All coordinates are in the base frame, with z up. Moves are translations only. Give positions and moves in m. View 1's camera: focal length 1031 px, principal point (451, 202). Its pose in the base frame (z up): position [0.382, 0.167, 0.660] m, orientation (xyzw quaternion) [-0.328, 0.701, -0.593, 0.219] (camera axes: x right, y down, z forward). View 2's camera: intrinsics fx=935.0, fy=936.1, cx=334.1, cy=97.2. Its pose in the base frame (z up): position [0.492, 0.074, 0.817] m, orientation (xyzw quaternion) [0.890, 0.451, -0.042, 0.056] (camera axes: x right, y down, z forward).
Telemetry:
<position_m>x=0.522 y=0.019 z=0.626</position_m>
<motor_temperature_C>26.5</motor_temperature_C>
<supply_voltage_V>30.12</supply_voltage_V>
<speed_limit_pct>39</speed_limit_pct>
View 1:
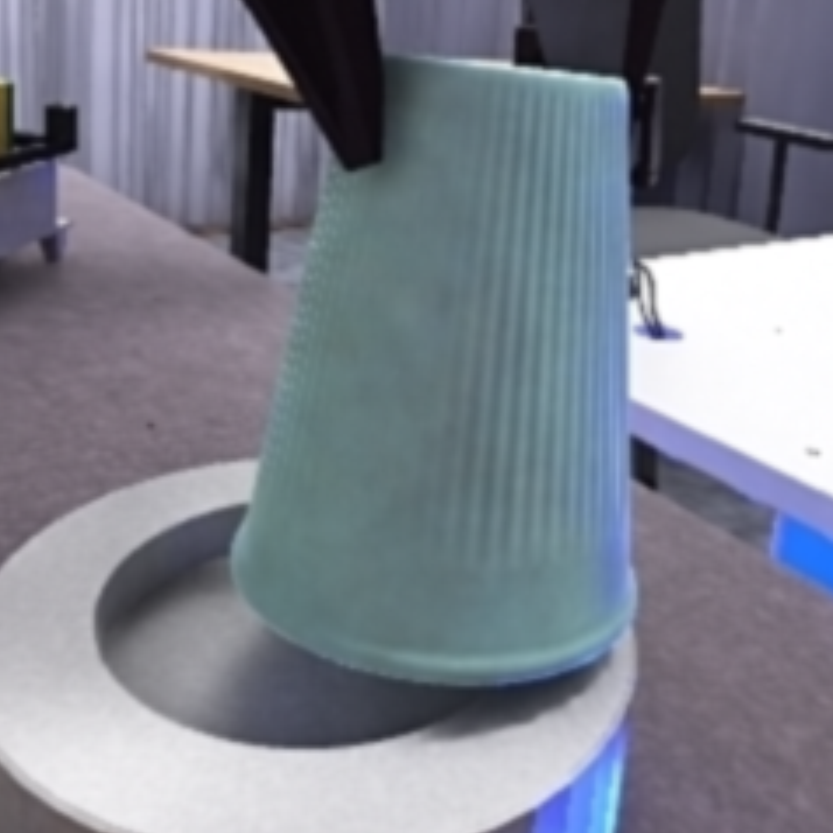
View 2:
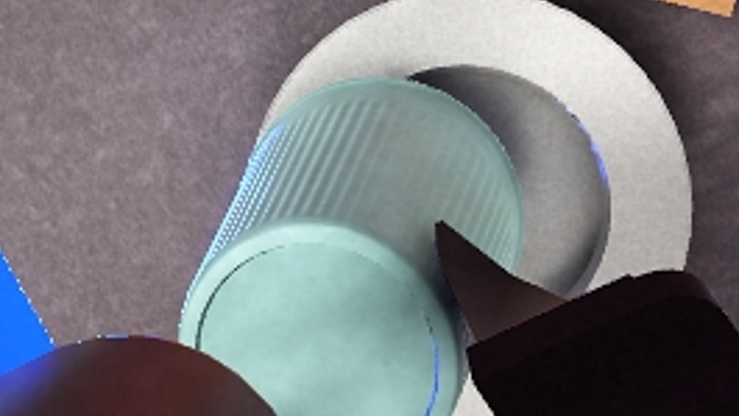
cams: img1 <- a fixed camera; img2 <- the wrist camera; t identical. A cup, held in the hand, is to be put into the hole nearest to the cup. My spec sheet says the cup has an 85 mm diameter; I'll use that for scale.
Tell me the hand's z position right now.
0.626 m
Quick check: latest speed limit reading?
39%
